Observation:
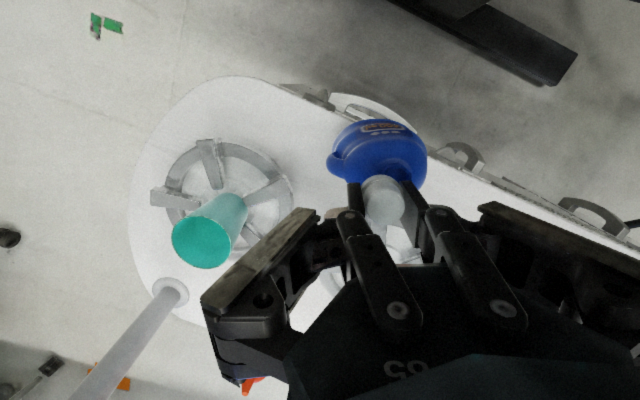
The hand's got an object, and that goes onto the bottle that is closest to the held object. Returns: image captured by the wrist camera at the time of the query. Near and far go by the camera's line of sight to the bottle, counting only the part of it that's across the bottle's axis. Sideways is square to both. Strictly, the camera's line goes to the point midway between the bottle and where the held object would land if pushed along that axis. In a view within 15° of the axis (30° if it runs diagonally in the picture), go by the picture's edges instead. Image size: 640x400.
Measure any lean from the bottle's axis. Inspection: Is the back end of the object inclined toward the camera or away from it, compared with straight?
The back end is inclined 6° toward the camera.

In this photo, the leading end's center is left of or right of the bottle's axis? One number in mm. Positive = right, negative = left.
-12.0

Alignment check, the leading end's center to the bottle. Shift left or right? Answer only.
Right

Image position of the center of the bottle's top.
[395, 181]

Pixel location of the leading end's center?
[379, 195]

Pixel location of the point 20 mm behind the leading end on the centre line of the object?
[384, 205]

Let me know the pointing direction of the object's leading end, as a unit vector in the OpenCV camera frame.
[0.06, -0.26, 0.96]

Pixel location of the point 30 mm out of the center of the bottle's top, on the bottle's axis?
[407, 199]

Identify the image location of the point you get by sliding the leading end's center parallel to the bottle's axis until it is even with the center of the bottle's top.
[377, 190]

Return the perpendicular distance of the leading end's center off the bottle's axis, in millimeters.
12.0 mm
